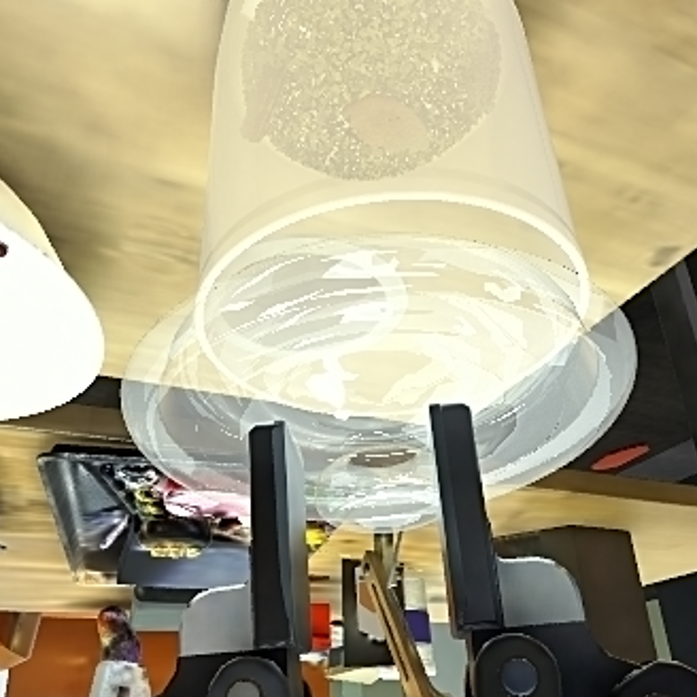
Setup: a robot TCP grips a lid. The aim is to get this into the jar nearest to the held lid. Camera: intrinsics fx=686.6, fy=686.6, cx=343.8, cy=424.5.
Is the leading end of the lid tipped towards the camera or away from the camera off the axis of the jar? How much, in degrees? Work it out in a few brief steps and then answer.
If it were straight, the lid would be seen about 60° from end-on
It's seen about 57° from end-on
Its back end leans 60 - 57 = 3° towards the camera, so its leading end points away from the camera
Answer: 3 degrees away
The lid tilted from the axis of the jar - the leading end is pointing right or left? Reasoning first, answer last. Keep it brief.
Leading end at x=373, y=369
30 mm back along its center line: x=387, y=513
If it were straight, that would be at x=383, y=517
The difference has a component of 4.5 px right
At about 5.69 px/mm, that's 4.5 / 5.69 = 0.8 mm
Its back end leans asin(0.8 / 30) = 2° that way, so its leading end points left
Answer: left
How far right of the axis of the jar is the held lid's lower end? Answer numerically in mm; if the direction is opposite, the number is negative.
-4.1
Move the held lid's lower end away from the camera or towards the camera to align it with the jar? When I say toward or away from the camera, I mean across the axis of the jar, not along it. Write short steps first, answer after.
Leading end at x=373, y=369, jar at x=390, y=332
Gap along the axis ≈ 19.4 mm
Pushed straight in, it lands at x=367, y=288
Its miss has a component of 46.0 px towards the camera
Scale that way ≈ 2.6 px/mm
Offset = 46.0 / 2.6 = 17.7 mm
Answer: away
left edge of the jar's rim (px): x=208, y=347
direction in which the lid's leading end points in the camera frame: [-0.06, -0.87, 0.48]
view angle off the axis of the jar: 58 degrees
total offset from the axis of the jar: 18.2 mm
